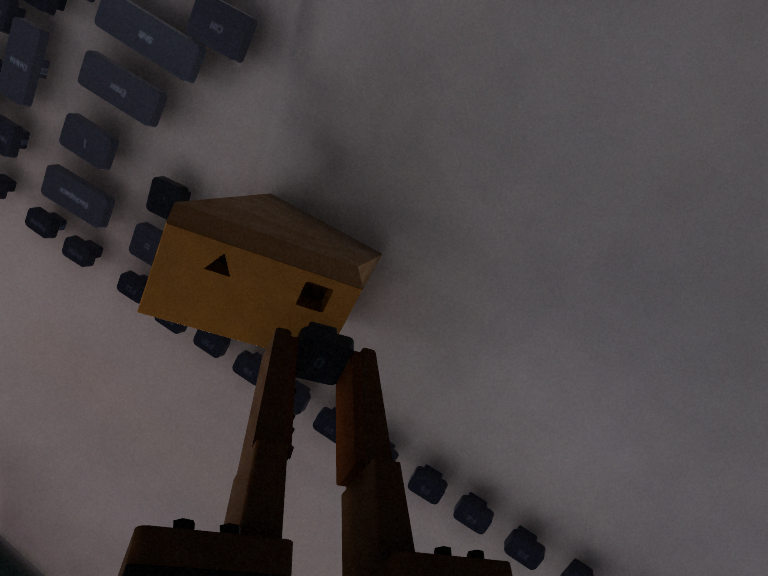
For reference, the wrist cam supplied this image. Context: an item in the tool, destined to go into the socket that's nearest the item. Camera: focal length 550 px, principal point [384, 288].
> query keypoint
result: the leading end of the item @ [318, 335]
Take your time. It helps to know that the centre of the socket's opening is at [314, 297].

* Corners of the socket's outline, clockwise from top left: [306, 280], [334, 290], [322, 313], [295, 304]
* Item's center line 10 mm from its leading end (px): [320, 358]
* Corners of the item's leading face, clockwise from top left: [310, 320], [337, 328], [326, 349], [299, 342]
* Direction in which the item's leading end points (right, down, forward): [-0.14, -0.58, 0.80]
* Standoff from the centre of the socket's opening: 20.3 mm
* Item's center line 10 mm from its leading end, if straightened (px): [320, 356]
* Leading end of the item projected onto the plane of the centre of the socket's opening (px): [315, 298]
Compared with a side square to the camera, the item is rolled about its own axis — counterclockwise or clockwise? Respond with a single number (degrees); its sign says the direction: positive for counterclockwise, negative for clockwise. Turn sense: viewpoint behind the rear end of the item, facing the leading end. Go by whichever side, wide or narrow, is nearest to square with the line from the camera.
-25
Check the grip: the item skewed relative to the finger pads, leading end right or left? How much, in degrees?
0°
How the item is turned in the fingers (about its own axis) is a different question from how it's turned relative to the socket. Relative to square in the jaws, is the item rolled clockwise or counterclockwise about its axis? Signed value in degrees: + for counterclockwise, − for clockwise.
-2
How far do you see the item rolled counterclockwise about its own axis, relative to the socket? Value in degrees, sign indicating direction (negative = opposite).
1
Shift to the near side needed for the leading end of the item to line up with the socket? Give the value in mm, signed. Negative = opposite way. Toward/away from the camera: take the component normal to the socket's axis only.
0.5
